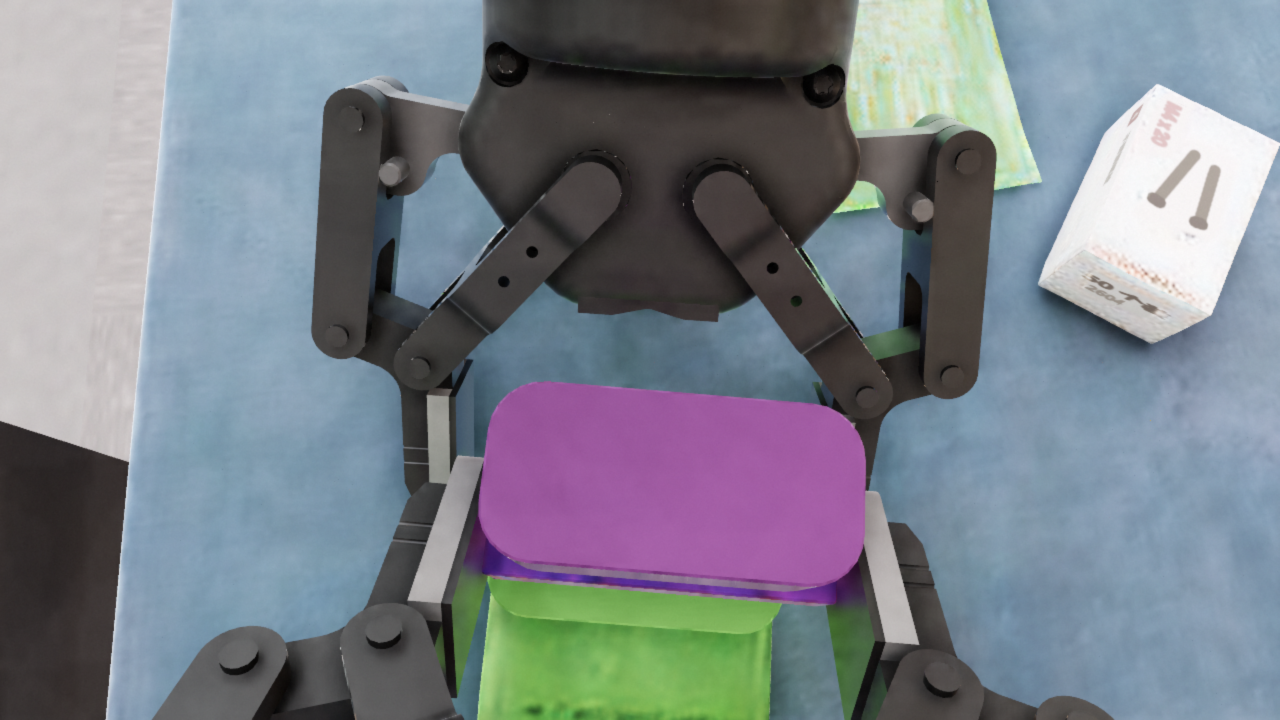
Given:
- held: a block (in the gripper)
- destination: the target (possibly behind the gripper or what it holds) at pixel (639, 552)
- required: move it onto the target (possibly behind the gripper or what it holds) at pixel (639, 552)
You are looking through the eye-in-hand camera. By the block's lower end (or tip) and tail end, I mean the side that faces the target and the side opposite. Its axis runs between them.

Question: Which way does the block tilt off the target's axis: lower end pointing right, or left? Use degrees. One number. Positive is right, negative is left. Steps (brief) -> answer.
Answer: Lower end at [660, 511]
30 mm back along its center line: [668, 491]
If it were straight, that would be at [669, 492]
The difference has a component of 0.8 px left
At about 5.85 px/mm, that's 0.8 / 5.85 = 0.1 mm
Its tail end leans asin(0.1 / 30) = 0° that way
=> 0

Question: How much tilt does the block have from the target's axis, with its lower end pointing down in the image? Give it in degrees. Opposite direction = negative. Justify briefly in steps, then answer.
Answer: Lower end at [660, 511]
30 mm back along its center line: [668, 491]
If it were straight, that would be at [669, 492]
The difference has a component of 0.3 px up in the image
At about 5.87 px/mm, that's 0.3 / 5.87 = 0.1 mm
Its tail end leans asin(0.1 / 30) = 0° that way
=> 0

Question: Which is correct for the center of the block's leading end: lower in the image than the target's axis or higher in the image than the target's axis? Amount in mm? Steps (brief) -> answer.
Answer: Lower end at [660, 511], target at [639, 552]
Gap along the axis ≈ 5.4 mm
Pushed straight on, it lands at [659, 514]
Its miss has a component of 38.3 px up in the image
Scale that way ≈ 4.91 px/mm
Offset = 38.3 / 4.91 = 7.8 mm
=> 7.8 mm higher

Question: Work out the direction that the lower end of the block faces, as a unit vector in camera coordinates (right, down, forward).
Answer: [-0.02, 0.27, 0.96]

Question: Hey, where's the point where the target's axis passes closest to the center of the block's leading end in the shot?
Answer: [639, 550]

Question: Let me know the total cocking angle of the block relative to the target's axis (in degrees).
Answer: 0
